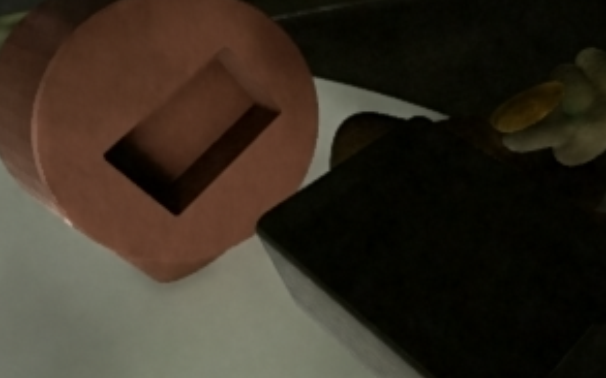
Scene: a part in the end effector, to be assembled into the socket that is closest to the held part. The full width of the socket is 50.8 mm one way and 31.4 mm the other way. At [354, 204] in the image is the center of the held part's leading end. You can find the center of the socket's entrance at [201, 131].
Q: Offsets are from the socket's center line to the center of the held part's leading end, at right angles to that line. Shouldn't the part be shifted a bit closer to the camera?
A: No
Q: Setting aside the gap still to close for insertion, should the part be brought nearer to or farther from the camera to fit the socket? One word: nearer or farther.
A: farther
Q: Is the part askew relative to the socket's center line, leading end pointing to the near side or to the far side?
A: near side
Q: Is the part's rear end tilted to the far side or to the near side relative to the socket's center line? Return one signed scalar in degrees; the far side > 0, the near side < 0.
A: 5
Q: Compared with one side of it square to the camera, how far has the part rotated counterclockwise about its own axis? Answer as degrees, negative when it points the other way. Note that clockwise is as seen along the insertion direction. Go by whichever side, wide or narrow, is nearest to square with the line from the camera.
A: -23
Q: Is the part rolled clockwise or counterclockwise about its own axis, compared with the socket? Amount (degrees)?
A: clockwise, 12°
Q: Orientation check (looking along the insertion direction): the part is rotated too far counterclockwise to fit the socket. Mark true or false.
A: False
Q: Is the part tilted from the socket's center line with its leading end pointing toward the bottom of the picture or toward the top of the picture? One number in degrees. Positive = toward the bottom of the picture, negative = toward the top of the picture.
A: -10
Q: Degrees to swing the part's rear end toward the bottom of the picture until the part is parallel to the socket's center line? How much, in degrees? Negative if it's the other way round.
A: -10
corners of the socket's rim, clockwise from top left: [100, 156], [226, 43], [283, 111], [177, 218]
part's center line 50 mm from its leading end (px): [498, 309]
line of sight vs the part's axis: 49°
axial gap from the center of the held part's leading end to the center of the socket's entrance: 84 mm
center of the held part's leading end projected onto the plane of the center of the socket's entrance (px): [182, 129]
